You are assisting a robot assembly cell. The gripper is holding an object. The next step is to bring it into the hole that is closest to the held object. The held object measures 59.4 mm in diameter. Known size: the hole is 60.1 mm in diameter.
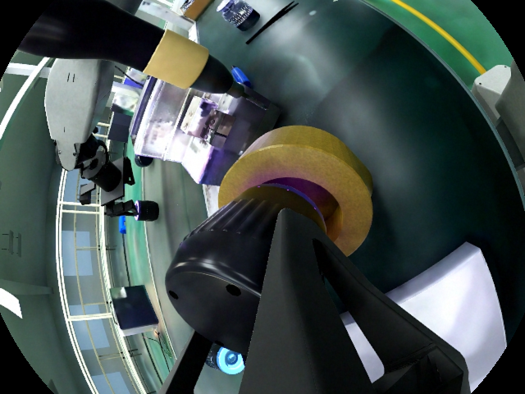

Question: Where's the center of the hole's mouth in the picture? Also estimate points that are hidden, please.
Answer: (292, 222)
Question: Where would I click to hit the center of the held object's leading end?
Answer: (275, 230)
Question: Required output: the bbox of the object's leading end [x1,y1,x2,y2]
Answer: [230, 182, 326, 269]
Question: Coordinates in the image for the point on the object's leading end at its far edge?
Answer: (266, 265)
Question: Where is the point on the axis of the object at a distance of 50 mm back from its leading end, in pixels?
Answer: (241, 295)
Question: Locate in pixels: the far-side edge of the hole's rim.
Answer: (282, 253)
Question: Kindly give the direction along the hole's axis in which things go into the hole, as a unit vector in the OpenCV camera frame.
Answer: [0.25, -0.55, 0.79]
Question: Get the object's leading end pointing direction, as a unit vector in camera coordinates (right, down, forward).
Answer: [0.31, -0.35, 0.89]
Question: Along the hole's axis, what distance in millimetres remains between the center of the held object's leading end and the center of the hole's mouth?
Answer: 7.7 mm
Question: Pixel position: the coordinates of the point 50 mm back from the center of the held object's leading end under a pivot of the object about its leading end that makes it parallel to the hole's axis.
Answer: (250, 311)
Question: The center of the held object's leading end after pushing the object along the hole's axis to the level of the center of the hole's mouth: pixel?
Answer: (278, 221)
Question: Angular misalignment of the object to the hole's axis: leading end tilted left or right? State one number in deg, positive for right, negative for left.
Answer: 5
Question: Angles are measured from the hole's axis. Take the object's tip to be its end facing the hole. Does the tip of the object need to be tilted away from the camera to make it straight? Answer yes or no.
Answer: no
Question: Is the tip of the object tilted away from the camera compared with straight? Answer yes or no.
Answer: yes
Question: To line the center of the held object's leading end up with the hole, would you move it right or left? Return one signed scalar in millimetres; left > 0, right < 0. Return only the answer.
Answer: -8.0
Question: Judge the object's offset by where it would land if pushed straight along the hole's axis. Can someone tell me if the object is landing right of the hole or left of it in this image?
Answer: It's landing left of it.
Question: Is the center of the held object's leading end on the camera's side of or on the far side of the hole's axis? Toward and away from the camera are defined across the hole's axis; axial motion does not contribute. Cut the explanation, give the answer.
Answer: far side
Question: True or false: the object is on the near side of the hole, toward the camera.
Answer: False
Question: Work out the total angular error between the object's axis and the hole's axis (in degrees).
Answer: 13°
